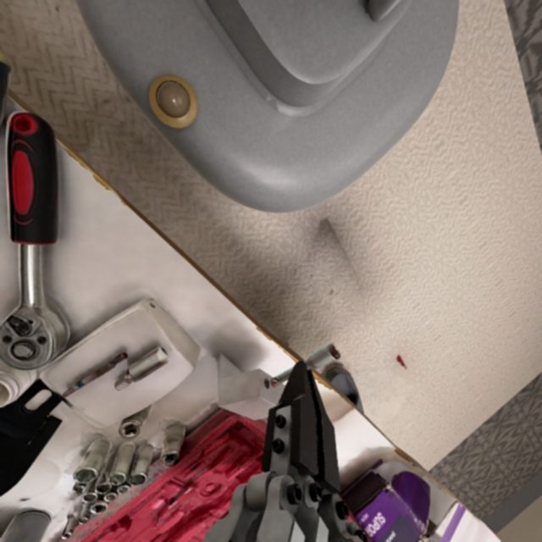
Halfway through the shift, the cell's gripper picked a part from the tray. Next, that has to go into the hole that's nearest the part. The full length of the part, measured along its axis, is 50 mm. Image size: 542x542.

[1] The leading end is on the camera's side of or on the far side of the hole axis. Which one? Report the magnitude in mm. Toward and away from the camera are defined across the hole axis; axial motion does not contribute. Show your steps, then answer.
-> Leading end at (272, 383), hole at (266, 383)
Gap along the axis ≈ 5.5 mm
Pushed straight in, it lands at (264, 385)
Its miss has a component of 2.5 px towards the camera
Scale that way ≈ 0.71 px/mm
Offset = 2.5 / 0.71 = 3.5 mm
=> Camera's side, 3.5 mm
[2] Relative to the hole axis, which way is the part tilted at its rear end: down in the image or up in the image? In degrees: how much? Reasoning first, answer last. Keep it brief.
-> Leading end at (272, 383)
50 mm back along its center line: (337, 349)
If it were straight, that would be at (345, 365)
The difference has a component of 17.5 px up in the image
At about 1.83 px/mm, that's 17.5 / 1.83 = 9.6 mm
Its rear end leans asin(9.6 / 50) = 11° that way, so its leading end points down in the image
=> Up, 11°
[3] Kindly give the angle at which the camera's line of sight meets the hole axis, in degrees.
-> 62°
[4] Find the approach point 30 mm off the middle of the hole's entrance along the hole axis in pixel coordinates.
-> (307, 373)
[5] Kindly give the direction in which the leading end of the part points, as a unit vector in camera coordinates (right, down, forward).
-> [-0.79, 0.54, 0.28]
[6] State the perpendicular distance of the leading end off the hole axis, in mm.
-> 3.6 mm
